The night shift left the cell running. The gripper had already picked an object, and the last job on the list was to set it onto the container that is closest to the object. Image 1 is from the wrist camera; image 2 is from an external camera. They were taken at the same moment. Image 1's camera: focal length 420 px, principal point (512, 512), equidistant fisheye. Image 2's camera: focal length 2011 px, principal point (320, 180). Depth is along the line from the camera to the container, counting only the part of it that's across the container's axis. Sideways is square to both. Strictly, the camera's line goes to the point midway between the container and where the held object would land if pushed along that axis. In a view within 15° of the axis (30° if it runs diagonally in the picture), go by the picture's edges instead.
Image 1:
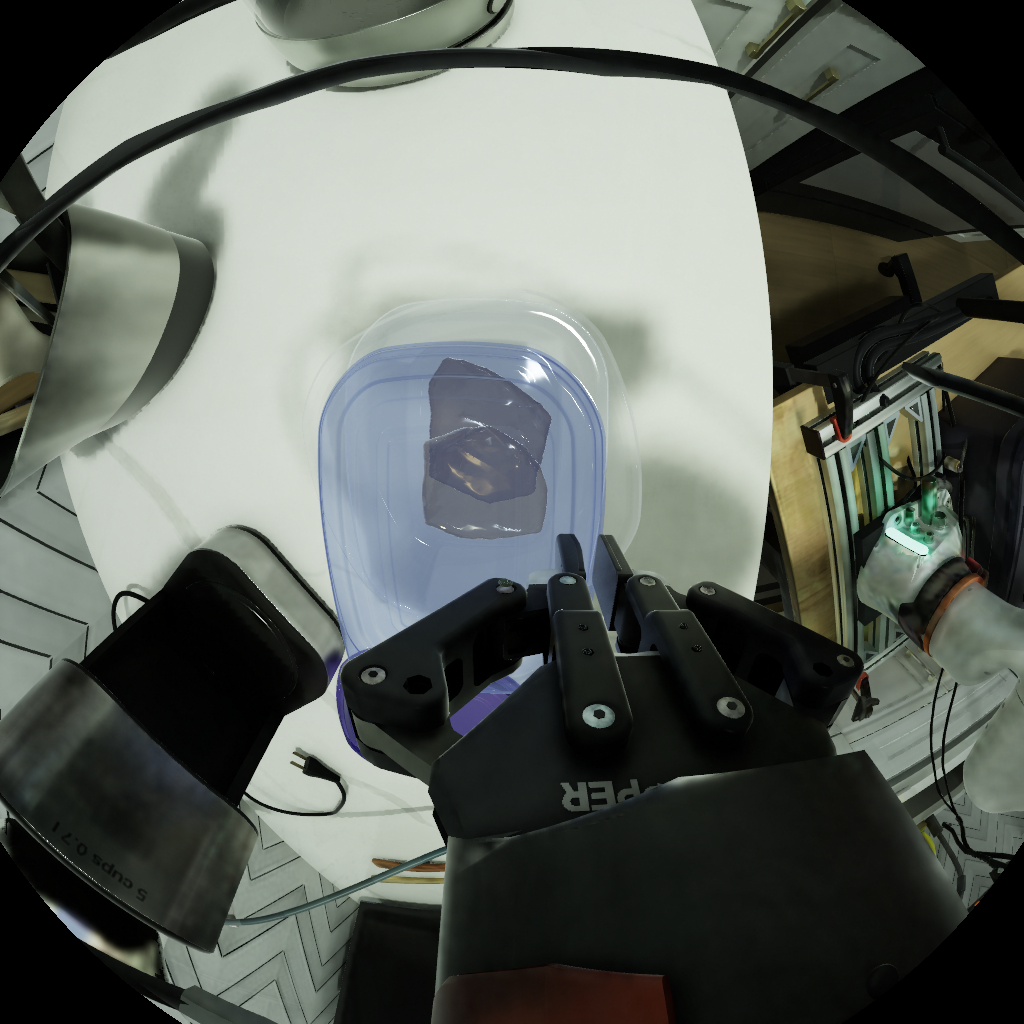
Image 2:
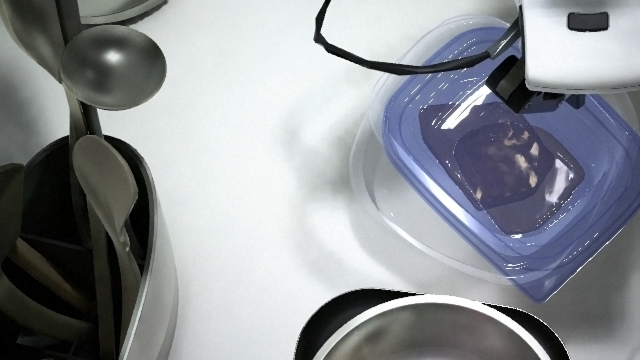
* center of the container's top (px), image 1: (471, 480)
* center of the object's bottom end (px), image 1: (452, 544)
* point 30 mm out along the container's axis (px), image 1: (462, 504)
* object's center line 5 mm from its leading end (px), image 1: (450, 549)
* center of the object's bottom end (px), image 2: (514, 150)
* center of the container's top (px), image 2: (495, 127)
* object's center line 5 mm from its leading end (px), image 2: (514, 147)
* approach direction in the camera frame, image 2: [0.08, 0.35, 0.93]
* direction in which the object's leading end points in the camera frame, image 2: [0.15, 0.32, 0.94]
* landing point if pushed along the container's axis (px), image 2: (514, 159)
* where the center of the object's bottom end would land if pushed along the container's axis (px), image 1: (457, 529)
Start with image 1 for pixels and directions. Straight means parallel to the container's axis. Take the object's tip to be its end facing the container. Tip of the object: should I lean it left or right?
Left.
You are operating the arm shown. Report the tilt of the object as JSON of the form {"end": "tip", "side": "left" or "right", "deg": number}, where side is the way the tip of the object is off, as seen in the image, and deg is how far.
{"end": "tip", "side": "right", "deg": 4}
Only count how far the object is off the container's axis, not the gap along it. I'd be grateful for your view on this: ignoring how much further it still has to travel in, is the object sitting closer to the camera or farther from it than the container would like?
farther
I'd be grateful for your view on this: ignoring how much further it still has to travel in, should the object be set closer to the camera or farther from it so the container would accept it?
closer
